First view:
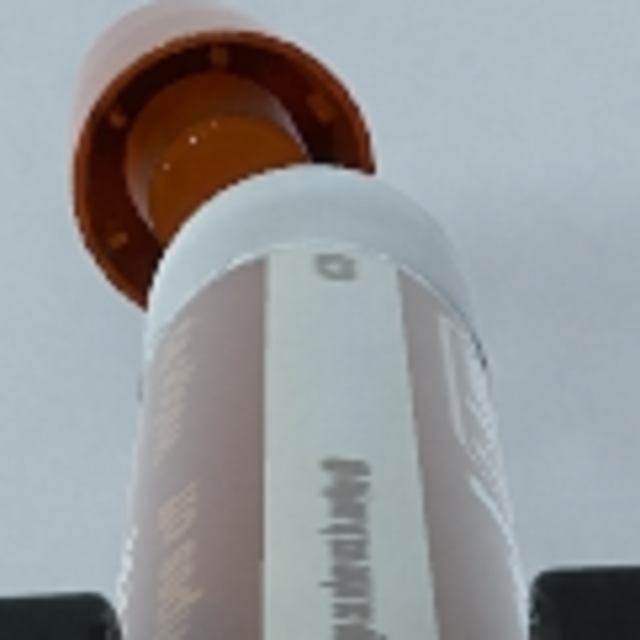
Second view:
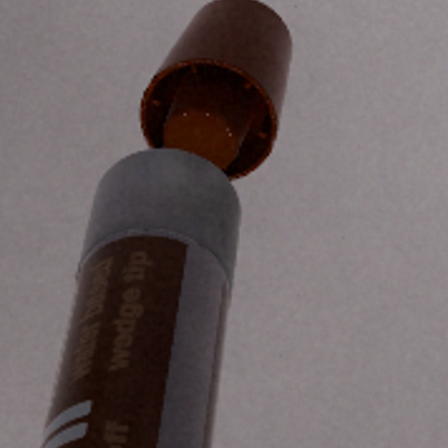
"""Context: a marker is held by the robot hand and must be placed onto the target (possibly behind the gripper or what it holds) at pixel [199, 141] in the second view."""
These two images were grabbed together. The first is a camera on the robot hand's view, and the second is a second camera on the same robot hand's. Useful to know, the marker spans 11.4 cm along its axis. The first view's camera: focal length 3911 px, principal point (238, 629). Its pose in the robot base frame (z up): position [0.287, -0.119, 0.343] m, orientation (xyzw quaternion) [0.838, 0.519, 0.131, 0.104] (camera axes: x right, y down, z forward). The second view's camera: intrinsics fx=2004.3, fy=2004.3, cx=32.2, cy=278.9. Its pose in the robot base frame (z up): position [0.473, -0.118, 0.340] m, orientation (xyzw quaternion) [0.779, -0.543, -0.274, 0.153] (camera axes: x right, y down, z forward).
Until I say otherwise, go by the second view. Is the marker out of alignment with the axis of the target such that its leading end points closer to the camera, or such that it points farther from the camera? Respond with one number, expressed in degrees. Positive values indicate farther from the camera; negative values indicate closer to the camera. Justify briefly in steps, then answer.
Leading end at (167, 209)
30 mm back along its center line: (139, 369)
If it were straight, that would be at (108, 352)
The difference has a component of 5.6 px farther from the camera
At about 7.47 px/mm, that's 5.6 / 7.47 = 0.7 mm
Its back end leans asin(0.7 / 30) = 1° that way, so its leading end points closer to the camera
Answer: -1
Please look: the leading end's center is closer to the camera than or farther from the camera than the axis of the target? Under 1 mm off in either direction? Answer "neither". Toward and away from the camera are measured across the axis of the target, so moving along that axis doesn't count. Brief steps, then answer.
The second view: leading end at (167, 209), target at (199, 141)
The first view: leading end at (312, 325), target at (234, 200)
Let g be the gap along the axis, d the offset away from the second view's camera, and s the offset to the right in the second view
s ≈ -0.6 mm
In the second view it looks 8.7 mm out along the axis: 0.52 g + 0.86 d = 8.7
In the first view it looks 7.8 mm out along the axis: 0.23 g - 0.97 d - 0.06 s = 7.8
Solving: g = 21.5 mm, d = -2.9 mm
Answer: Closer
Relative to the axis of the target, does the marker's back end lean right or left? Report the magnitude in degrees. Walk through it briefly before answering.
Leading end at (167, 209)
30 mm back along its center line: (139, 369)
If it were straight, that would be at (108, 352)
The difference has a component of 35.2 px right
At about 9.44 px/mm, that's 35.2 / 9.44 = 3.7 mm
Its back end leans asin(3.7 / 30) = 7° that way, so its leading end points left
Answer: Right, 7°
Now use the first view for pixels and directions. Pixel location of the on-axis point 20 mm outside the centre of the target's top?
(276, 278)
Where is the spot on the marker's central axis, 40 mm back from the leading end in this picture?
(319, 570)
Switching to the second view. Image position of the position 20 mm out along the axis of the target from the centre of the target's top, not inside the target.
(167, 222)
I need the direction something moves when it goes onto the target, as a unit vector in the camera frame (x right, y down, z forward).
[0.26, -0.54, 0.80]
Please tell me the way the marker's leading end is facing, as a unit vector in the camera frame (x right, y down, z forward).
[0.15, -0.60, 0.79]
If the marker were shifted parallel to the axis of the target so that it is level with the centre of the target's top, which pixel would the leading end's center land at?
(202, 122)
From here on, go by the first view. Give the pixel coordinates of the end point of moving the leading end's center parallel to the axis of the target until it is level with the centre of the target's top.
(263, 238)
